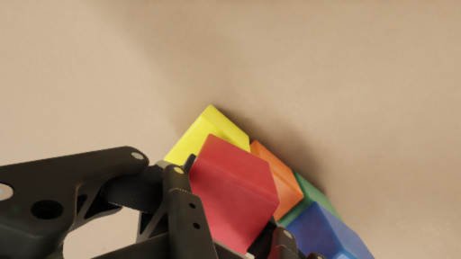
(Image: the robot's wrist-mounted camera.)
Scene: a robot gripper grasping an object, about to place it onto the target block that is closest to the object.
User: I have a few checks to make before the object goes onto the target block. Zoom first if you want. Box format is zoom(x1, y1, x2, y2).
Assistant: zoom(110, 59, 310, 259)
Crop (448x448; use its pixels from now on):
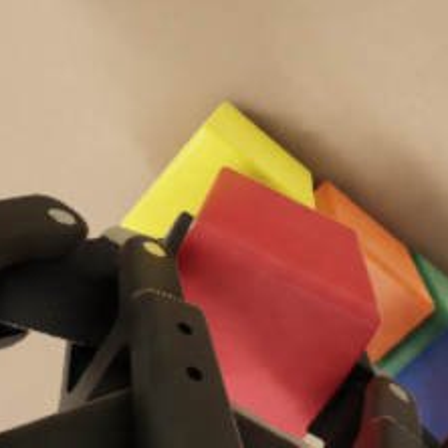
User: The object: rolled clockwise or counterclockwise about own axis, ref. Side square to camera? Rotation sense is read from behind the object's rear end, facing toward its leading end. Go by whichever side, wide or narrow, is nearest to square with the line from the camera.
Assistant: Clockwise
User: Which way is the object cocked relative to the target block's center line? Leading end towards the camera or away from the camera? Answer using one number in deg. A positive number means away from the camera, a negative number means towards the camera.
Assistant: 0
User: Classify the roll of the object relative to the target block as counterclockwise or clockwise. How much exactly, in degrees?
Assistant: Counterclockwise, 14 degrees
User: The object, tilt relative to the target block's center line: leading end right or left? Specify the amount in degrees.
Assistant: 0 degrees
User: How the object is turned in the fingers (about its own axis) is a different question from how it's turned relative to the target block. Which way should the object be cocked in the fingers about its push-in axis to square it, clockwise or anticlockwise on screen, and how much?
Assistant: clockwise, 6°
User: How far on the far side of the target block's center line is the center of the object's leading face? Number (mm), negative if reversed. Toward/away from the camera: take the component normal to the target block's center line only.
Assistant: 5.9
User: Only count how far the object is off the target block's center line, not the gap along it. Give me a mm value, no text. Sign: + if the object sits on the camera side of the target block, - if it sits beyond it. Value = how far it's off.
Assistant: -5.9
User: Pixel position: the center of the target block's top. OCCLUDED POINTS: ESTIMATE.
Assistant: (216, 221)
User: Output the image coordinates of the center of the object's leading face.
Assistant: (257, 257)
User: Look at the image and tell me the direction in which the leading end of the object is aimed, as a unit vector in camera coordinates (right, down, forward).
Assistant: [0.05, -0.27, 0.96]
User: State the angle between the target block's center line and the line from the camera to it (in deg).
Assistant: 25 degrees
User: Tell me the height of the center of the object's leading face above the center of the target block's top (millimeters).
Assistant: 6.2 mm
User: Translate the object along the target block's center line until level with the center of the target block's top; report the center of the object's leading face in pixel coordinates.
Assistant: (258, 249)
